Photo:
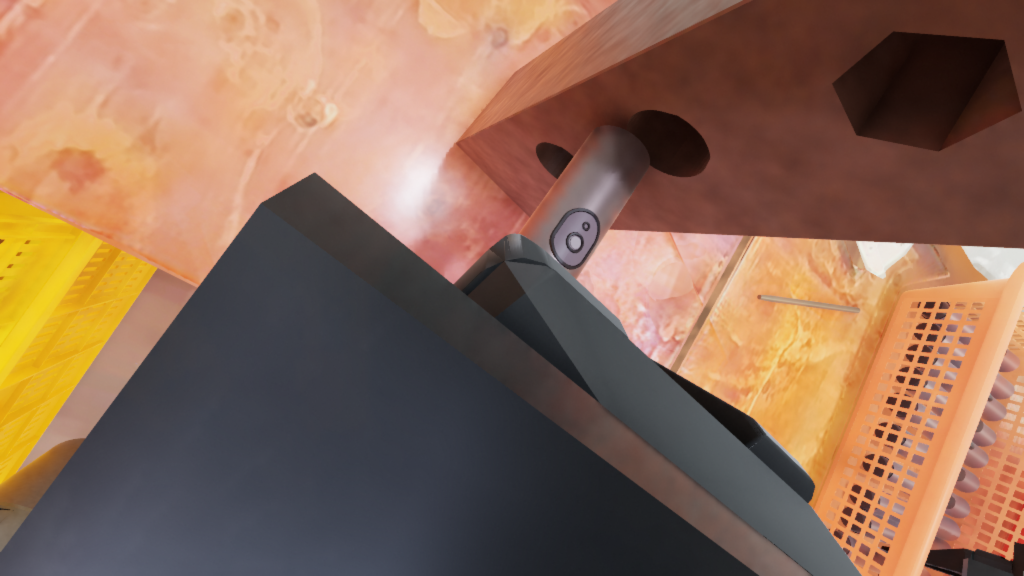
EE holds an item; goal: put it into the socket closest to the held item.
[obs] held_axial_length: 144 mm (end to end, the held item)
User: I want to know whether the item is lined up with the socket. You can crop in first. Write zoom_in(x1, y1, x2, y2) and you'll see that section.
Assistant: zoom_in(480, 20, 740, 280)
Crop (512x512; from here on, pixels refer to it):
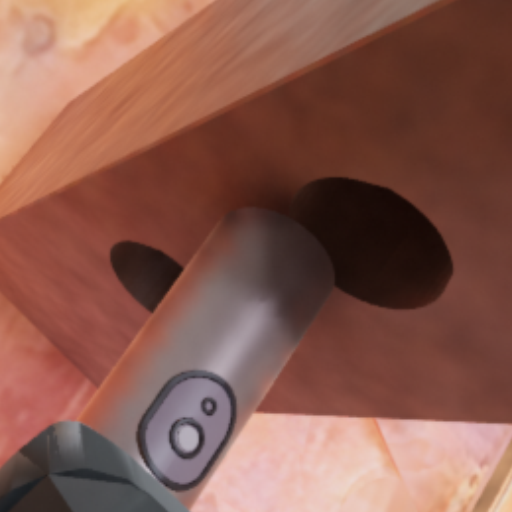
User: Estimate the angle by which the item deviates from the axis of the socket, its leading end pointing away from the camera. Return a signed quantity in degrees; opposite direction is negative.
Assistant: 6
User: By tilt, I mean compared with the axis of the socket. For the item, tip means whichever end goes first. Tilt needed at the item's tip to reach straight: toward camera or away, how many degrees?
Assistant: Toward, 6°
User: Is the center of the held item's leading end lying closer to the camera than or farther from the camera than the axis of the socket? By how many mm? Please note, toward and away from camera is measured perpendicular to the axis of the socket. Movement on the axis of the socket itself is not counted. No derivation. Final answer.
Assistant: 11.0 mm farther
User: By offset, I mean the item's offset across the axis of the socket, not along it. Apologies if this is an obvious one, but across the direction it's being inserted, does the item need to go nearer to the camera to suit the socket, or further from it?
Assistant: nearer
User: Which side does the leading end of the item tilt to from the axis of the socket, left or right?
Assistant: Left
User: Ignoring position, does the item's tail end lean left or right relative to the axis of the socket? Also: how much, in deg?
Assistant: 3° right
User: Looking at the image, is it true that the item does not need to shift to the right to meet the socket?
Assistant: No
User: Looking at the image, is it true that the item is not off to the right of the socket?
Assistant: Yes
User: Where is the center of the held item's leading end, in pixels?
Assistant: [272, 261]
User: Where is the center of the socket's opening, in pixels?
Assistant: [366, 247]
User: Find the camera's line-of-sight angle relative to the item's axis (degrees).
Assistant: 53
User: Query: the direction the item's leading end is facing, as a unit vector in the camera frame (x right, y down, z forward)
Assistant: [0.55, -0.79, 0.26]
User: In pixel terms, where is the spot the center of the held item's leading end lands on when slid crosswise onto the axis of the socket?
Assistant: [349, 269]
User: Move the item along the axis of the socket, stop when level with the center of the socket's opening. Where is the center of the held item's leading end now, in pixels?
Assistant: [288, 240]
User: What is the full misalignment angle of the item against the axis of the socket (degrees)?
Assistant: 7
